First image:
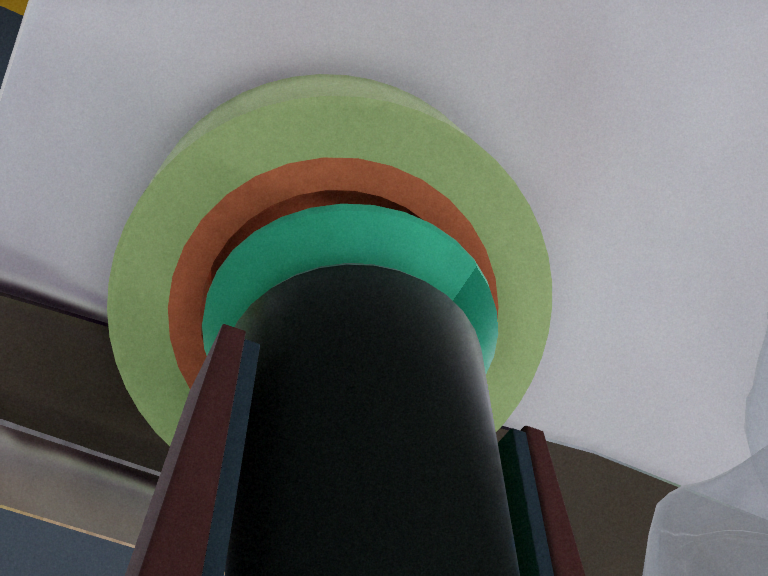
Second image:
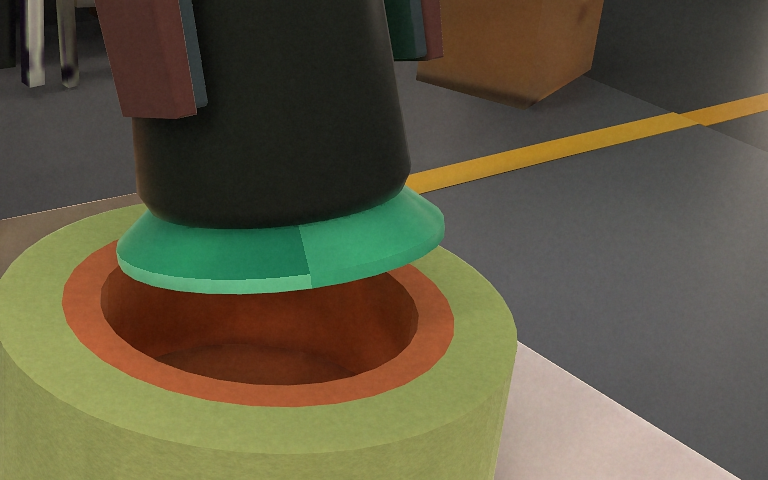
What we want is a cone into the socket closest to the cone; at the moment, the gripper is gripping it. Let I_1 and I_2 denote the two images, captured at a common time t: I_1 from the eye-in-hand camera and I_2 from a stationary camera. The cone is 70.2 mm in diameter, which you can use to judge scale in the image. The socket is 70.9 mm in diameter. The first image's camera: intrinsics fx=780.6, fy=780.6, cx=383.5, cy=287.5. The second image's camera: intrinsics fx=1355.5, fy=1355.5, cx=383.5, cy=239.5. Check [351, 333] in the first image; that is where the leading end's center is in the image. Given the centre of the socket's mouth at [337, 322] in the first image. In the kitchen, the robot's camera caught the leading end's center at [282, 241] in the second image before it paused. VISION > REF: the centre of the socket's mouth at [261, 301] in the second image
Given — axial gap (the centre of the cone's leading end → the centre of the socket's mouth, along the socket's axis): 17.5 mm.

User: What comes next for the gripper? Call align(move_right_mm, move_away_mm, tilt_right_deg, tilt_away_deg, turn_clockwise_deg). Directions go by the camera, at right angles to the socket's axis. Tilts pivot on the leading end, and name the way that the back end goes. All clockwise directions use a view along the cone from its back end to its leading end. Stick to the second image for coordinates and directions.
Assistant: align(-3.4, 4.2, 10, -9, 0)
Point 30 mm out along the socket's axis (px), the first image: [345, 376]
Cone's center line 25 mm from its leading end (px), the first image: [352, 406]
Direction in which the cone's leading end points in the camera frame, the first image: [-0.05, -0.57, 0.82]
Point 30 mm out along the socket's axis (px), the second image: [272, 179]
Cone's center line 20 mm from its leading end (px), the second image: [273, 151]
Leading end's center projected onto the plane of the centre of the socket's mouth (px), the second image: [275, 312]
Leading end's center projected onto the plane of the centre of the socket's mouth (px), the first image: [345, 304]
